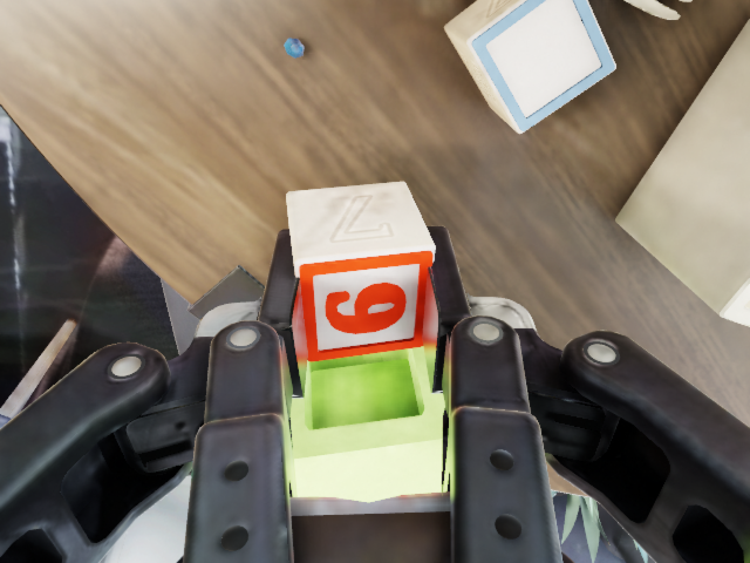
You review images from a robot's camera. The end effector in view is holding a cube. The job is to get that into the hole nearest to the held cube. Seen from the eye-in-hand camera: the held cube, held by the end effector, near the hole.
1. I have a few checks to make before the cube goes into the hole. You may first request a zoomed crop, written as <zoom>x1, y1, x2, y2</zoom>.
<zoom>200, 120, 550, 470</zoom>
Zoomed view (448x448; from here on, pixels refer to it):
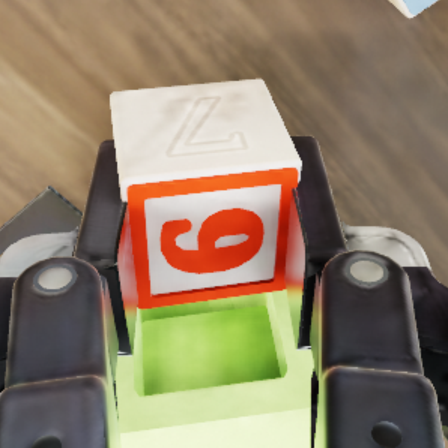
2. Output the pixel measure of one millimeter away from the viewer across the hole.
3.7
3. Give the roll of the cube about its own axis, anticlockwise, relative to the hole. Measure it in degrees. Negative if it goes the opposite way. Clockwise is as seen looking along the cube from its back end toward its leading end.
4
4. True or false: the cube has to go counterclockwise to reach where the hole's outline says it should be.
False.
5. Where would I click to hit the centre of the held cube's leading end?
(200, 250)
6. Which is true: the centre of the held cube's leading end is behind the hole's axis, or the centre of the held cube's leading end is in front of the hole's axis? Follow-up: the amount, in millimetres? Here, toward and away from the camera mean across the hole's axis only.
Behind, 5 mm
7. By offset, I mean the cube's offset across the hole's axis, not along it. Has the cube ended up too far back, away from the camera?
Yes
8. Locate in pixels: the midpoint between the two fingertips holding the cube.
(208, 173)
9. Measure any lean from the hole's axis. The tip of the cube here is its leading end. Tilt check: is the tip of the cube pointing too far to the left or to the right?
left
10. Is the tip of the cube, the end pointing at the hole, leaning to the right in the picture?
No
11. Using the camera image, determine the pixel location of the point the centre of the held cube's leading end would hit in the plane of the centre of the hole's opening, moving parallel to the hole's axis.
(208, 307)
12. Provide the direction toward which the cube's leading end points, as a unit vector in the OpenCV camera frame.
[0.00, 0.78, 0.63]
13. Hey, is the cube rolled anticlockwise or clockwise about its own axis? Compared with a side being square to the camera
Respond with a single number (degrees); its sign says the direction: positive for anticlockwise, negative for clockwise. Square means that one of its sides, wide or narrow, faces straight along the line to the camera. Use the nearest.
8
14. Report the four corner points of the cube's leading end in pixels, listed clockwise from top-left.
(121, 212), (256, 196), (291, 292), (133, 314)
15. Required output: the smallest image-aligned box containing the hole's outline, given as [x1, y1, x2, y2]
[131, 263, 289, 397]
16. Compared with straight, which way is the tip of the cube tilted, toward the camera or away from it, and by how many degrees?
Toward the camera, 4°
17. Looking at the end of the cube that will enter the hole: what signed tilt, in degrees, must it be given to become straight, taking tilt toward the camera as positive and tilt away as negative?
-4°
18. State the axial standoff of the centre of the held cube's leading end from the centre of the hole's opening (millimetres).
19 mm
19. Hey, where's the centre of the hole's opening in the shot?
(205, 325)
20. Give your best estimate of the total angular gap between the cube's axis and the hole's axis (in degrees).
6°
